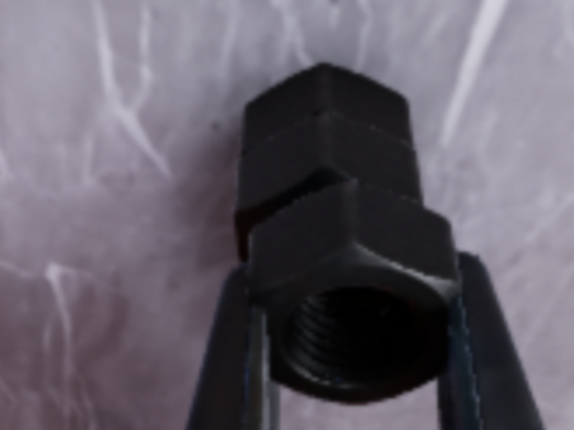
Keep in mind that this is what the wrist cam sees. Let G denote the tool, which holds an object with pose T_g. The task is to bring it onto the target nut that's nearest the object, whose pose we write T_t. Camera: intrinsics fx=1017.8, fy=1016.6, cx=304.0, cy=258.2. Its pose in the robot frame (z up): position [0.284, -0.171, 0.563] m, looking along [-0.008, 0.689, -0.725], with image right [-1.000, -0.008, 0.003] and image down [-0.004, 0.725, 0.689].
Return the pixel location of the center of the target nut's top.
(331, 254)
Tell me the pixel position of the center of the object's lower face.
(352, 261)
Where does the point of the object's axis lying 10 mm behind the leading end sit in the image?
(354, 320)
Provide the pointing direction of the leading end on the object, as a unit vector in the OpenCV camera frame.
[0.00, -0.68, 0.74]
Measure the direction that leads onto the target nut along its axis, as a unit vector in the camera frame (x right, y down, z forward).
[0.00, -0.69, 0.73]
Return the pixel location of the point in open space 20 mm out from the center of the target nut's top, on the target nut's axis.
(335, 377)
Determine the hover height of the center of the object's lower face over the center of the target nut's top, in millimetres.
3.6 mm
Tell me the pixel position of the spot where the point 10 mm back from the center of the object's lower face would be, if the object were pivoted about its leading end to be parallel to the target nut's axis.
(355, 321)
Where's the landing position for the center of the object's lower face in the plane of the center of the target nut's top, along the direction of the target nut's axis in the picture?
(351, 241)
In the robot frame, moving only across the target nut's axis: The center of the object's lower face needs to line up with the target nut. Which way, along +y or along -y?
+y
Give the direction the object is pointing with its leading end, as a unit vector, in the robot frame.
[-0.01, 0.02, -1.00]
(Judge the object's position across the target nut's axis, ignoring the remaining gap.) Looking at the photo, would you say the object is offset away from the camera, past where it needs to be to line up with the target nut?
No
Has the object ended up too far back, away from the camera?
No
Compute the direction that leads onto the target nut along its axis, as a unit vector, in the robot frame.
[0.00, 0.00, -1.00]
